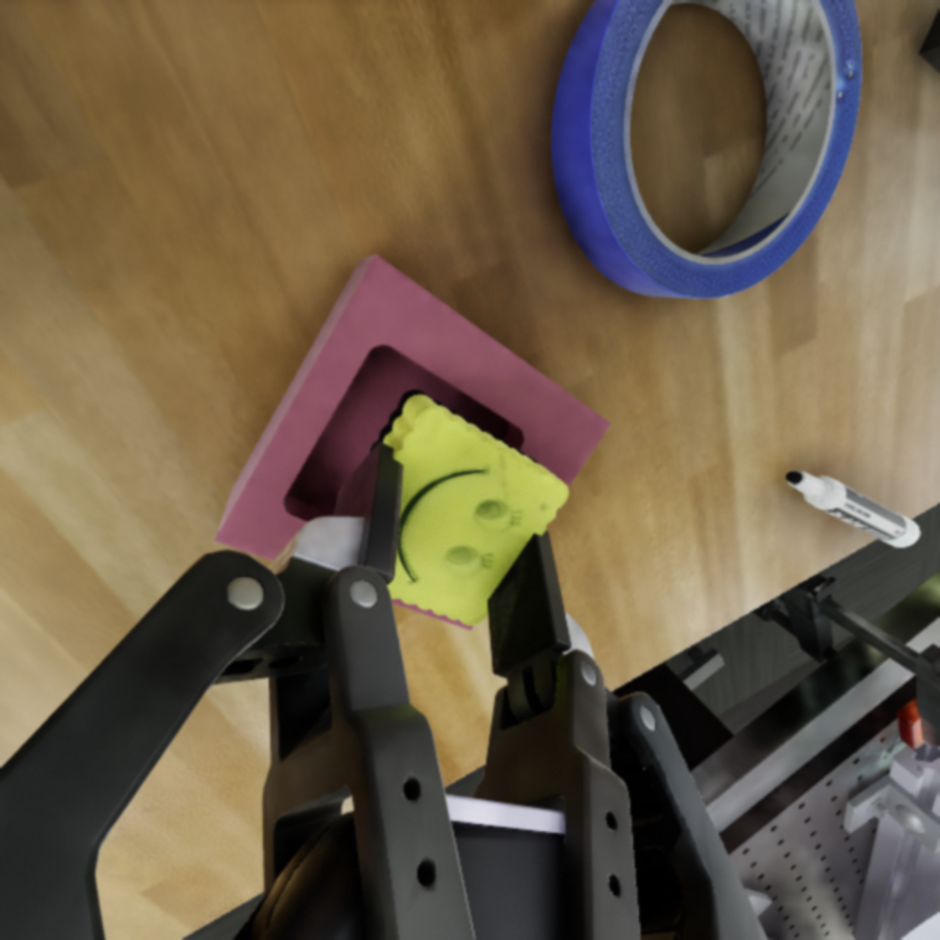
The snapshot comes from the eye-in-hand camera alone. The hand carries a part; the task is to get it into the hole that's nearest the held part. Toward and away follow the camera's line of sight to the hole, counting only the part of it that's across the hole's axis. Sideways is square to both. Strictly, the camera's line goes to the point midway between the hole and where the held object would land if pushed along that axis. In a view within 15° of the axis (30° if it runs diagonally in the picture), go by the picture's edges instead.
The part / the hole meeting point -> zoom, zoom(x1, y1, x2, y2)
zoom(150, 290, 610, 750)
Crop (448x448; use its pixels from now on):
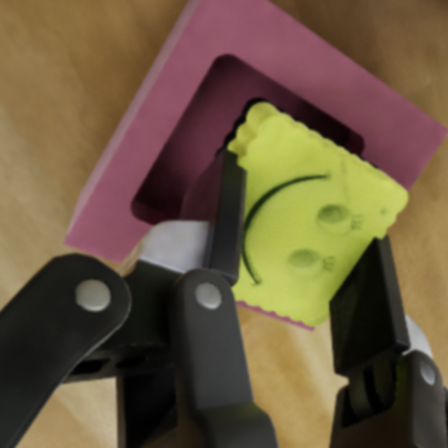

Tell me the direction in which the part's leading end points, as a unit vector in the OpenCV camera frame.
[-0.32, -0.36, 0.88]

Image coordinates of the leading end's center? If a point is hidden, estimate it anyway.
[278, 201]

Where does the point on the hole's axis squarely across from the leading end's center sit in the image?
[257, 180]

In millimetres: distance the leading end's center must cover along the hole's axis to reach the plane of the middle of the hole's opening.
4.5 mm

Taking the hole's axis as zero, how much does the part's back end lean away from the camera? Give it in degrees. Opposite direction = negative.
0.6

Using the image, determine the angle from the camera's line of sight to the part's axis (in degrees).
28.8°

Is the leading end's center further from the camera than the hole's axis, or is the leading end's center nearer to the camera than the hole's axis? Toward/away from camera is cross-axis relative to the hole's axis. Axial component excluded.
further

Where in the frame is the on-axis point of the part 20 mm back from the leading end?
[296, 231]

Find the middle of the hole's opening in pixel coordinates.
[254, 175]

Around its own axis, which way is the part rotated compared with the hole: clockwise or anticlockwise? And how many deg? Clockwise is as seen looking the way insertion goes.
0.0°

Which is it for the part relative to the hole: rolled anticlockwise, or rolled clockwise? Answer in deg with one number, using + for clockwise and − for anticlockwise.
0.0

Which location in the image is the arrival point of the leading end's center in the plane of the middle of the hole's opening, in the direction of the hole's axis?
[274, 195]

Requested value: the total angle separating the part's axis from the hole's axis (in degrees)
0.6°

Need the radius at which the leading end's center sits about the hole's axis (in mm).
10.1 mm
